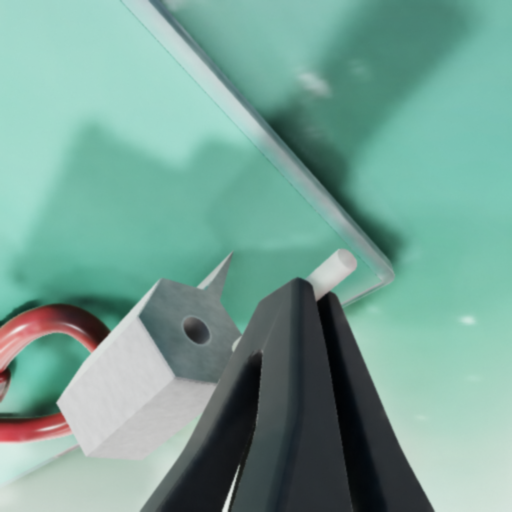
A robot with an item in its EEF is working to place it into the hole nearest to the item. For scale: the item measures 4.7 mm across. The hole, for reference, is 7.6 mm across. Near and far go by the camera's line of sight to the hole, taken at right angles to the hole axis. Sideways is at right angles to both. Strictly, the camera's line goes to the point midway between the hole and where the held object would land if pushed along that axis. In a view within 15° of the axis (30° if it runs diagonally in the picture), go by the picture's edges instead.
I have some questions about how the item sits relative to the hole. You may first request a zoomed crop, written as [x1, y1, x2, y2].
[90, 280, 300, 490]
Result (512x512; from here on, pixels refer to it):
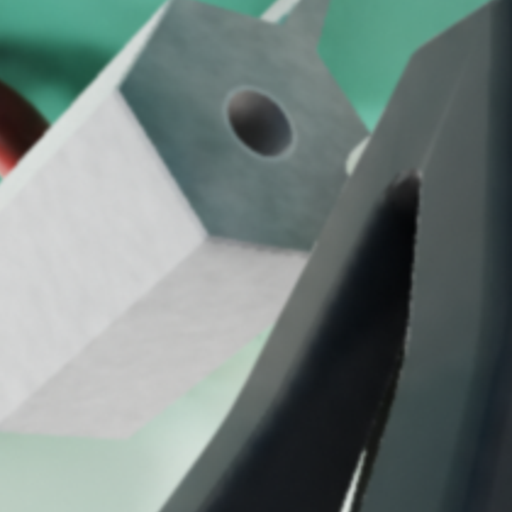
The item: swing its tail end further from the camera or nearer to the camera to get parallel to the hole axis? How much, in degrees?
further, 9°
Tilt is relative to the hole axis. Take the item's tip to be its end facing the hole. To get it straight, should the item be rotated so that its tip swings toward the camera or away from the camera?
Toward the camera
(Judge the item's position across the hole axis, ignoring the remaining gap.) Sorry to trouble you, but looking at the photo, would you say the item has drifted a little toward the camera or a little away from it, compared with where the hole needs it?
toward
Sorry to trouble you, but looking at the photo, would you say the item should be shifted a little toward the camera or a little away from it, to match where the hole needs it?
away
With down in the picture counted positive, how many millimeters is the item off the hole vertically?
10.3 mm
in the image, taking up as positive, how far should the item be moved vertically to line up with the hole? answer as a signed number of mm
+10.3 mm
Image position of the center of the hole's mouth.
(260, 123)
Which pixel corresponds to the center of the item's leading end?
(367, 173)
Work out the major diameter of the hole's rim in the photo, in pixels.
77 px
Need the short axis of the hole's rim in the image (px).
51 px
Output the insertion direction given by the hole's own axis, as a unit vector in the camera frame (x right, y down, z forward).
[-0.61, 0.59, 0.52]
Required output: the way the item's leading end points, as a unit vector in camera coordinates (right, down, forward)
[-0.53, 0.55, 0.64]
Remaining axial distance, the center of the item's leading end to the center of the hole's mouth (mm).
10.0 mm
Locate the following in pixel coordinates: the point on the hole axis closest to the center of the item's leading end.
(318, 68)
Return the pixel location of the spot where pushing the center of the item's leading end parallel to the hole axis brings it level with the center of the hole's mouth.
(304, 225)
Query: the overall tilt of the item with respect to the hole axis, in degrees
9°
